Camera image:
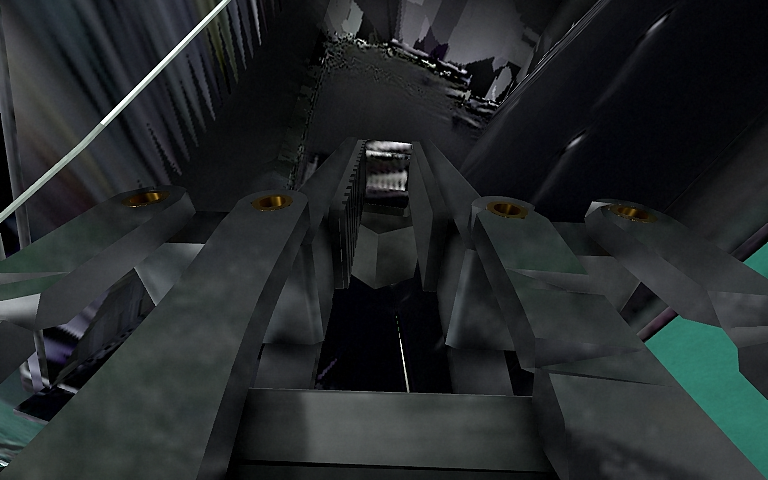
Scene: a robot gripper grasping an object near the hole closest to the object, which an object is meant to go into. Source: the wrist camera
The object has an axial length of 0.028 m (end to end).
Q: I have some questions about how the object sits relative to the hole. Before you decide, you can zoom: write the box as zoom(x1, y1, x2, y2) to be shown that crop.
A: zoom(320, 90, 470, 240)
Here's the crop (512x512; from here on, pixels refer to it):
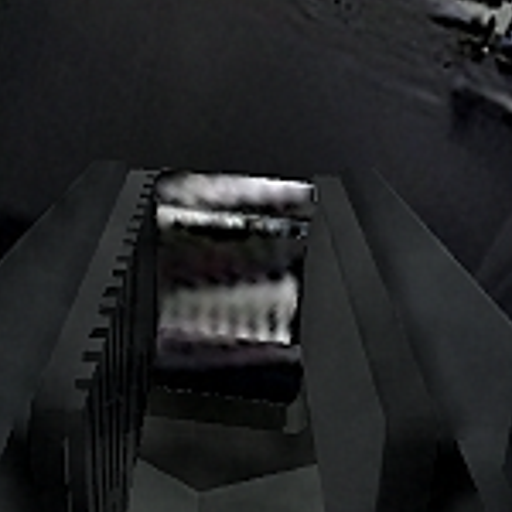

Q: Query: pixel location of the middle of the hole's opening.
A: (220, 388)

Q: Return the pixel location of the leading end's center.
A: (222, 374)

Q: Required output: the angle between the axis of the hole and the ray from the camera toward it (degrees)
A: 54°

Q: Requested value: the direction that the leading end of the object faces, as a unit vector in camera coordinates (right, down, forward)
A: [-0.08, 0.65, 0.75]

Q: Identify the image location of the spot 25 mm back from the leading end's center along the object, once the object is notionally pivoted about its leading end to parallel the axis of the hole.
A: (237, 187)

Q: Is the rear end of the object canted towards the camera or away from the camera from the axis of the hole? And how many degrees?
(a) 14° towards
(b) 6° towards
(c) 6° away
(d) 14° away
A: b
